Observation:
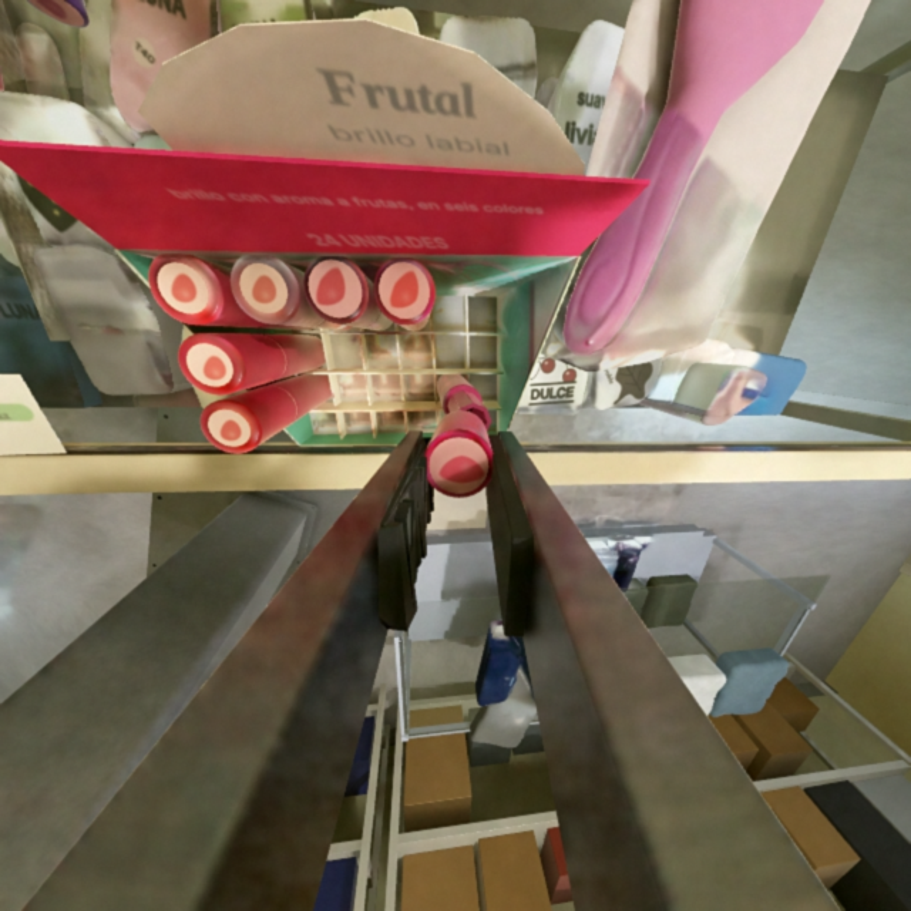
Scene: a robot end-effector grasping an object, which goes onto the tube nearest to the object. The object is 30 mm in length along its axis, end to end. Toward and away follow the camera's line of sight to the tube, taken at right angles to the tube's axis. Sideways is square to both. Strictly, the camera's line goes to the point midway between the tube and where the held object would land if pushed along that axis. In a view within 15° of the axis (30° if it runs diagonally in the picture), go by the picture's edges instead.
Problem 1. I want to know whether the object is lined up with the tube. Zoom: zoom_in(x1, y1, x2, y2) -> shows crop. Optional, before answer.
zoom_in(380, 360, 530, 510)
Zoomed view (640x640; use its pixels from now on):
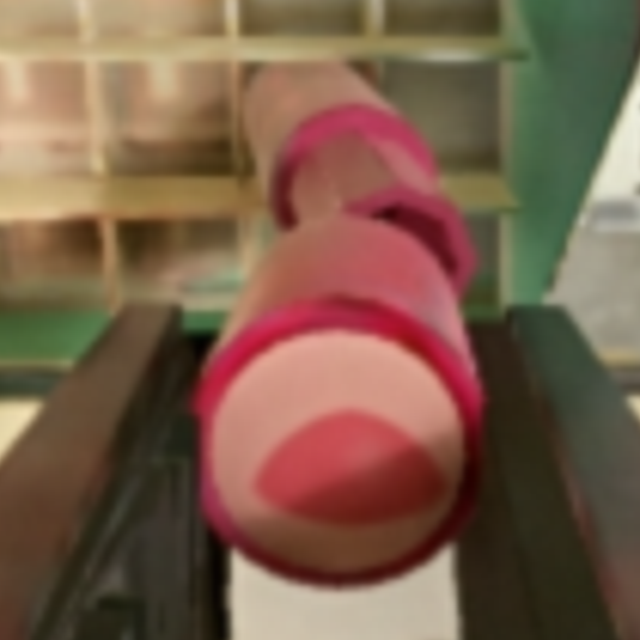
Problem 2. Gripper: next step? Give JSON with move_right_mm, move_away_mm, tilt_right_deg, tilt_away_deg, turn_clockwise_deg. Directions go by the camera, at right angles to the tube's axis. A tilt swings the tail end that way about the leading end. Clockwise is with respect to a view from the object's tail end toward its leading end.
{"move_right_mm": 5.7, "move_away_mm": -1.2, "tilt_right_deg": 5, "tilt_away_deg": 7, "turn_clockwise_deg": 0}
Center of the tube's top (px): [397, 264]
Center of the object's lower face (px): [346, 325]
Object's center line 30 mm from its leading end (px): [337, 454]
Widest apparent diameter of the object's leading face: 221 px
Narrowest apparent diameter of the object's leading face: 213 px
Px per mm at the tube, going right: 12.7
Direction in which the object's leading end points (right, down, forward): [0.03, -0.29, 0.96]
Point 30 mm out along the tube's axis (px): [480, 398]
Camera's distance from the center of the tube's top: 10.2 cm
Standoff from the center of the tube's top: 4 mm
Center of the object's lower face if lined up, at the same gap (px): [406, 278]
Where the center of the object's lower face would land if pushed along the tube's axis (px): [339, 309]
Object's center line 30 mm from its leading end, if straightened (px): [412, 490]
